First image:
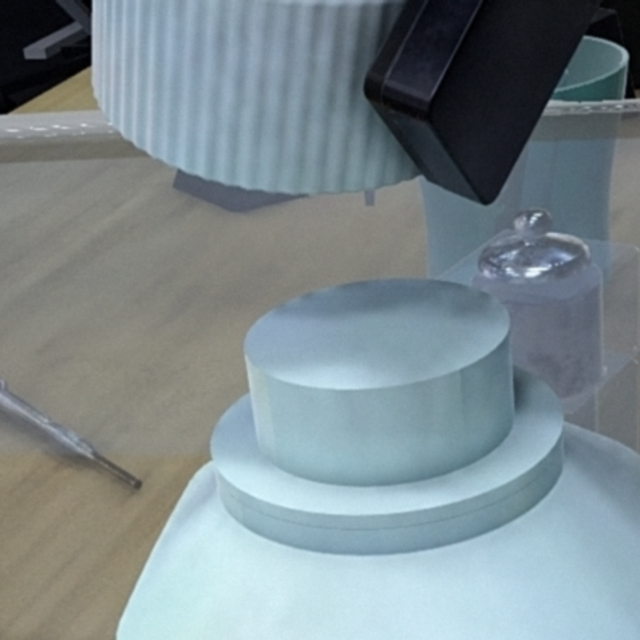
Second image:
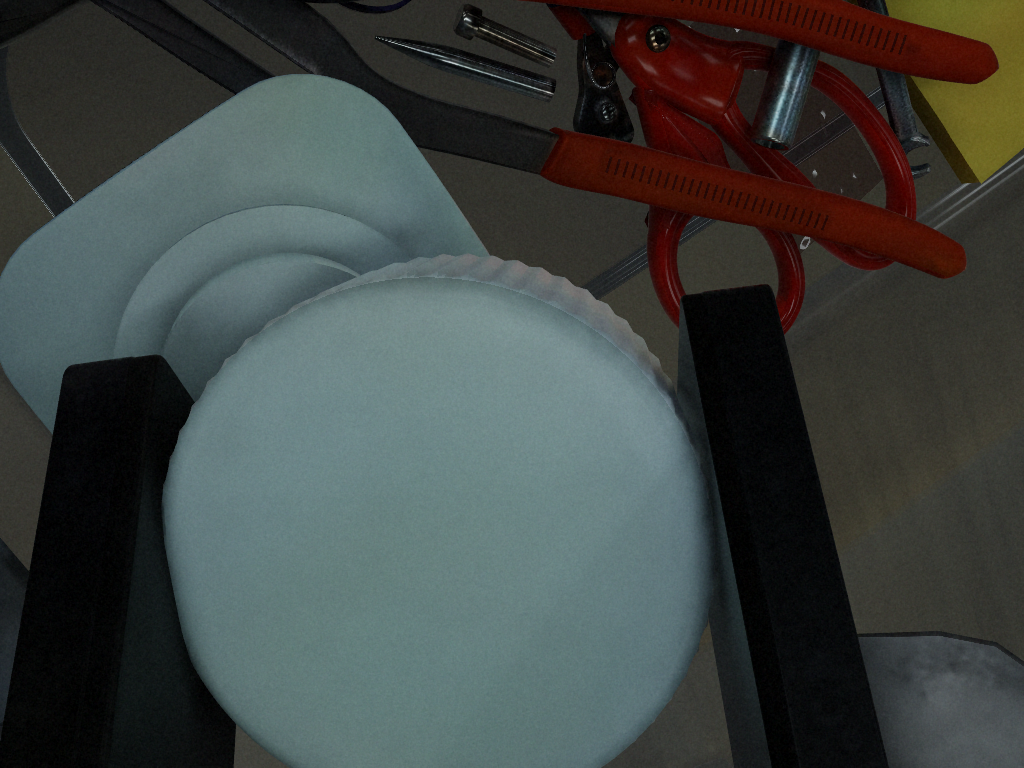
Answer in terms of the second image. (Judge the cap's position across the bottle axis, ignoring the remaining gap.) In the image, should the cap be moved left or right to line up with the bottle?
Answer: Left
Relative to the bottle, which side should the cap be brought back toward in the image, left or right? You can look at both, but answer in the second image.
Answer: Left
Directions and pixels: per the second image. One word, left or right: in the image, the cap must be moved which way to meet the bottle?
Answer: left
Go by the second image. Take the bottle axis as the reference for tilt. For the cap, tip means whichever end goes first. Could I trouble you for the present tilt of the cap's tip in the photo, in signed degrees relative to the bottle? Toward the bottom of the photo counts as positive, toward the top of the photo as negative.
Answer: +2°
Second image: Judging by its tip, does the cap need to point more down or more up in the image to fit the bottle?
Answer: up
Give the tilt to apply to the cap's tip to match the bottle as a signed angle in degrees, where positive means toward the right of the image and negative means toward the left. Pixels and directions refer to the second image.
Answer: -18°
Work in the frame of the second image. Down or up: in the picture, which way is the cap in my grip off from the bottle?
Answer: down
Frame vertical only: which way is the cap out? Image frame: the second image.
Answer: Toward the bottom
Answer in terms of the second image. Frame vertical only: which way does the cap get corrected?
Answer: Toward the top
